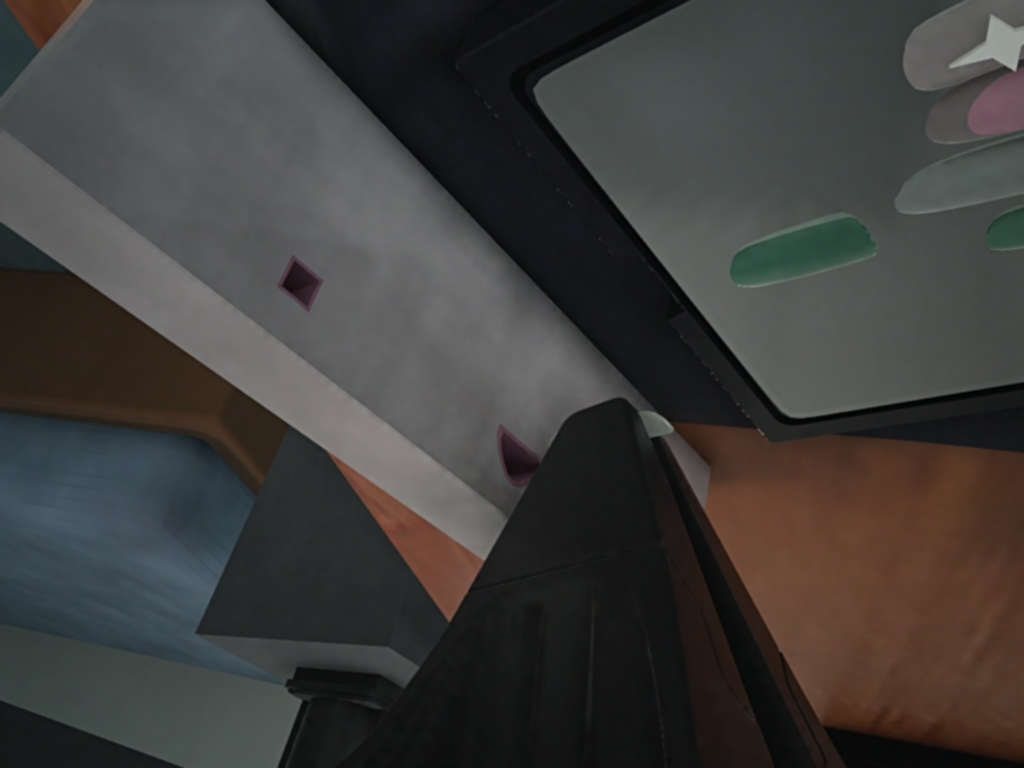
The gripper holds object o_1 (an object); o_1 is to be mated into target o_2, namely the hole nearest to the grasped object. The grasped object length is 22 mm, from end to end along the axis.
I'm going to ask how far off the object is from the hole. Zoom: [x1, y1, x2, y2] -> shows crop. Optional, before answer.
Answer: [440, 320, 760, 640]
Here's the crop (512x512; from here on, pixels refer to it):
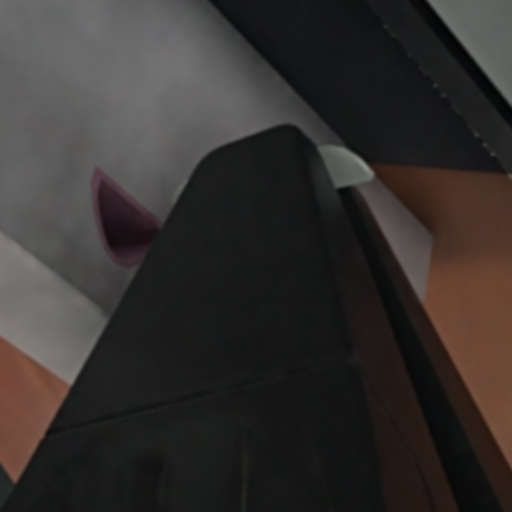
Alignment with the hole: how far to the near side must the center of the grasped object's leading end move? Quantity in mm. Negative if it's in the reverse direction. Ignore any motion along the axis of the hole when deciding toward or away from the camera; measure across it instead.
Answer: 0.0
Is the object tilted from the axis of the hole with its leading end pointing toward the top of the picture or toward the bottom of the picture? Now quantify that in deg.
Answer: Down, 1 deg
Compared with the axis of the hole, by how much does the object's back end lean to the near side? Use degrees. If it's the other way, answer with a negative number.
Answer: 0
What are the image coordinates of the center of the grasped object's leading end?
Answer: (177, 203)
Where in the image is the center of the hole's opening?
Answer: (123, 230)
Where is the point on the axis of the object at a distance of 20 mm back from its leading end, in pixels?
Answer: (349, 171)
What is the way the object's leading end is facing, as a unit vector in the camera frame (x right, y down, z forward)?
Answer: [-0.76, 0.19, 0.62]
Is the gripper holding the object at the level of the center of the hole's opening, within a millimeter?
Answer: No
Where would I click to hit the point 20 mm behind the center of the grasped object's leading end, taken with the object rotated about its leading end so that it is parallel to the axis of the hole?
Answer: (350, 173)
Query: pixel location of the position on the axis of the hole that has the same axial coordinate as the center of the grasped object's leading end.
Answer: (180, 220)
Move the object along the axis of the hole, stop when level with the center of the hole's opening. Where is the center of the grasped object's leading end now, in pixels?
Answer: (120, 213)
